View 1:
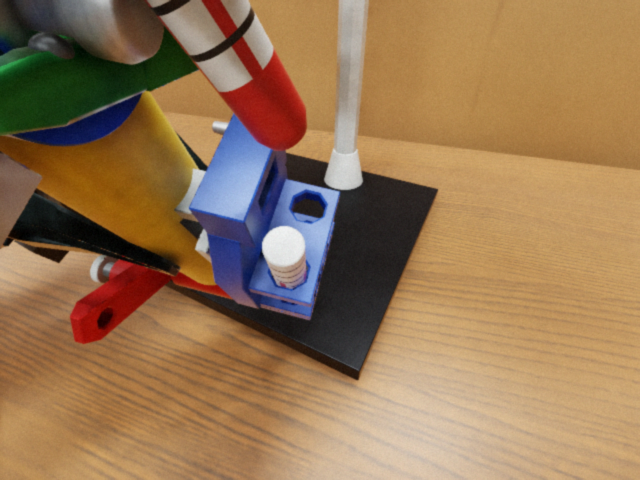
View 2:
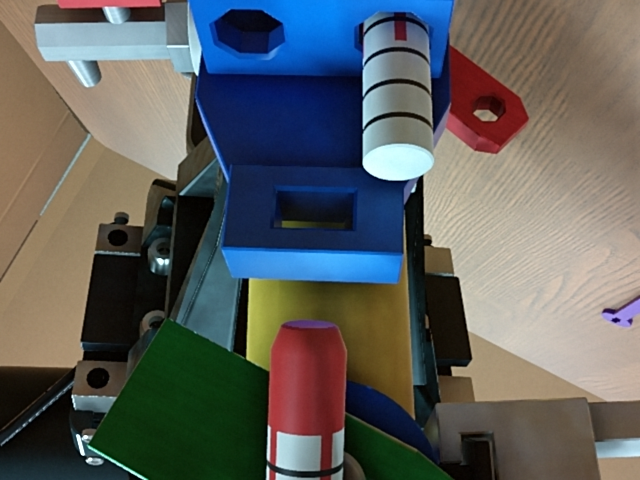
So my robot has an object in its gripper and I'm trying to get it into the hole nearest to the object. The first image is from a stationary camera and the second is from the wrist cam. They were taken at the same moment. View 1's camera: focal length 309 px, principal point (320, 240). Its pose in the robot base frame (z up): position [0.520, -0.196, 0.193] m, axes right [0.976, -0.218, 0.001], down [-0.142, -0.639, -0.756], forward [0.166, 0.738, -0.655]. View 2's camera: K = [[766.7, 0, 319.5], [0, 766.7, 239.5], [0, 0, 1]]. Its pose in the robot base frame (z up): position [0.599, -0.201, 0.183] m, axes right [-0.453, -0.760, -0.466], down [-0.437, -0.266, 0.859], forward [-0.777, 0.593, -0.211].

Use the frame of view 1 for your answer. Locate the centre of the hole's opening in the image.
(308, 206)
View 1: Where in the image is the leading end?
(288, 135)
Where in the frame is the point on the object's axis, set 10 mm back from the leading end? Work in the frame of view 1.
(251, 79)
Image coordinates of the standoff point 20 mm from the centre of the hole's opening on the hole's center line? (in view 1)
(307, 166)
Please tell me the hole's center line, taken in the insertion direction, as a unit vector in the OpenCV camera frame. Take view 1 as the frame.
[-0.03, 0.37, 0.93]
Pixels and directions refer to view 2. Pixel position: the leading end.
(309, 324)
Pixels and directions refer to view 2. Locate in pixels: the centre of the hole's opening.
(249, 34)
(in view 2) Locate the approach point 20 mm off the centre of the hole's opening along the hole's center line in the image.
(239, 160)
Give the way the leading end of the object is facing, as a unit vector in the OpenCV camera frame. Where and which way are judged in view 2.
[0.03, -1.00, -0.04]
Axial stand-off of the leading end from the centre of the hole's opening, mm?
41.8 mm
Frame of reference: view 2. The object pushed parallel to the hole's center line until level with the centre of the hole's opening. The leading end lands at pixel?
(321, 36)
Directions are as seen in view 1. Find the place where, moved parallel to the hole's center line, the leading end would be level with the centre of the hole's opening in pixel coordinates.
(298, 236)
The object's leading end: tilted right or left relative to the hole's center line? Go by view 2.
left
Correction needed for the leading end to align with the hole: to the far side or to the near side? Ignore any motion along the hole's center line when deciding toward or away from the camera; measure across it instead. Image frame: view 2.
far side
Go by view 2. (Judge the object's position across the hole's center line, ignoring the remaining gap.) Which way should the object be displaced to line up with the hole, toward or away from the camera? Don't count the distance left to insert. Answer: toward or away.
away
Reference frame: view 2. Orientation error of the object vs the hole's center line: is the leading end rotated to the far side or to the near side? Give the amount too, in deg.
26.0° to the near side
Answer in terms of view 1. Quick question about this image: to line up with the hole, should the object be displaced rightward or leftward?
It should be displaced rightward.
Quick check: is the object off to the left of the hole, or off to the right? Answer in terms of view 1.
It's off to the left.
